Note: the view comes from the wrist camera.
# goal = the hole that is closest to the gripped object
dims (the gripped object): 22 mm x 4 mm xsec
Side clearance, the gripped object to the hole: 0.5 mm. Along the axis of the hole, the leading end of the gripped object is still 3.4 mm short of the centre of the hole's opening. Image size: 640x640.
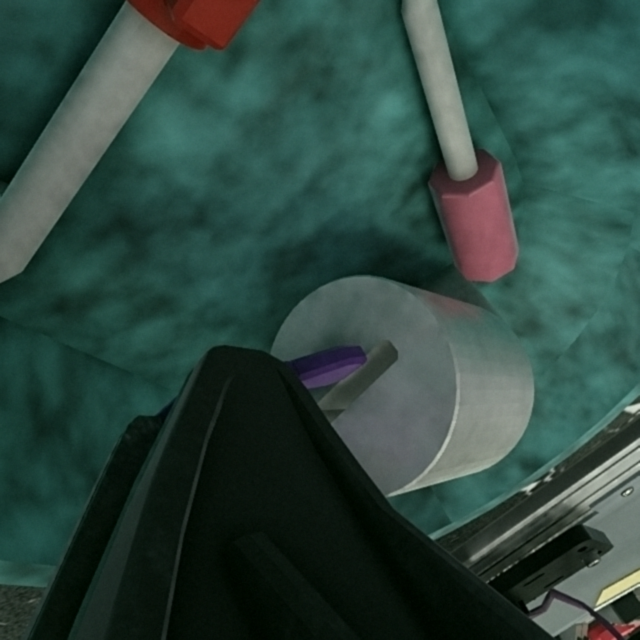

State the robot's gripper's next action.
Tilt the gripped object's back end 6 degrees up in the image, pivoting on its leading end. Turn it 8 degrees counterclockwise, as seen from its back end. Move the gripped object 0.5 mm down in the image and 4.1 mm closer to the camera. Then push it straight in.
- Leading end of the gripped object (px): (324, 382)
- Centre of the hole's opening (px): (352, 385)
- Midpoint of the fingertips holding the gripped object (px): (128, 402)
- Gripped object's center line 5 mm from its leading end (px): (309, 385)
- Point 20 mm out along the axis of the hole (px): (290, 384)
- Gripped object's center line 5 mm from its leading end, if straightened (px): (309, 382)
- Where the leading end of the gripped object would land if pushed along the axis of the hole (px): (334, 382)
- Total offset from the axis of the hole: 4.2 mm
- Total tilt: 6 degrees
